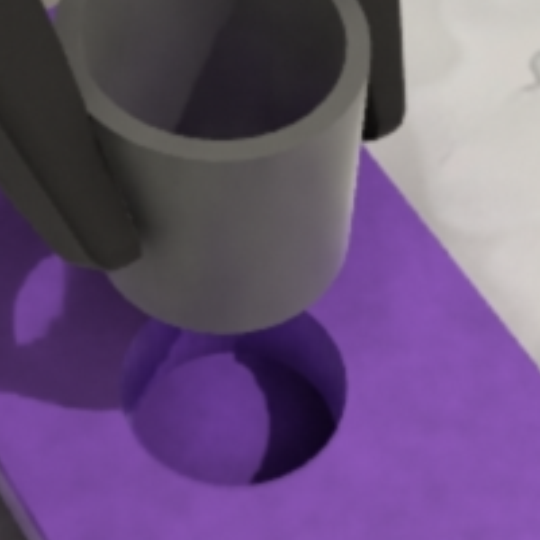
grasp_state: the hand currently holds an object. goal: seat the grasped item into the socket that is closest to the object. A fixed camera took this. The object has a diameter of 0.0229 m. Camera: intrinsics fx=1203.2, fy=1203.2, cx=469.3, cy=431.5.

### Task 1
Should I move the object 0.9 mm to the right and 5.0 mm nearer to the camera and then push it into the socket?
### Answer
Yes. It's already straight, so go ahead.
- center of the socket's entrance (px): (235, 383)
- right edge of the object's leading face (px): (349, 226)
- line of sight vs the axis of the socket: 28°
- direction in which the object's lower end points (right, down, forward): [-0.16, 0.43, 0.89]
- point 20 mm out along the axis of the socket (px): (234, 280)
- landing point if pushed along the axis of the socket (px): (225, 342)
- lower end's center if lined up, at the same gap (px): (234, 271)
